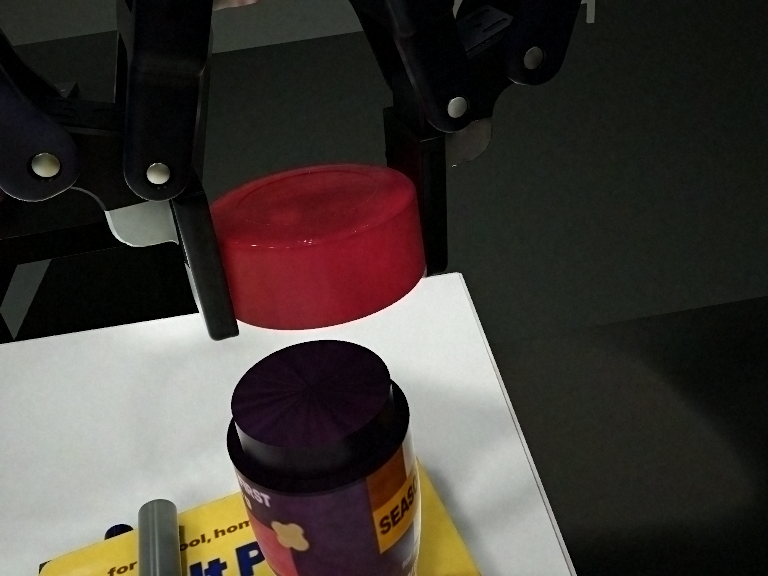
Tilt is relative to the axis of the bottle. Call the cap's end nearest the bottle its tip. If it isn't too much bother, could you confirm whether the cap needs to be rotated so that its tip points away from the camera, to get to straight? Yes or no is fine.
Yes

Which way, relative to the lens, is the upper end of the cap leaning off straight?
Away from the lens

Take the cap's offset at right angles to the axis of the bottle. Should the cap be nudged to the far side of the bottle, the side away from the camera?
No

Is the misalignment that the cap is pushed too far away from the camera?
Yes

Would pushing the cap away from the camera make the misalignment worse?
Yes

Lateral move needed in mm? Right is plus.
-8.7 mm
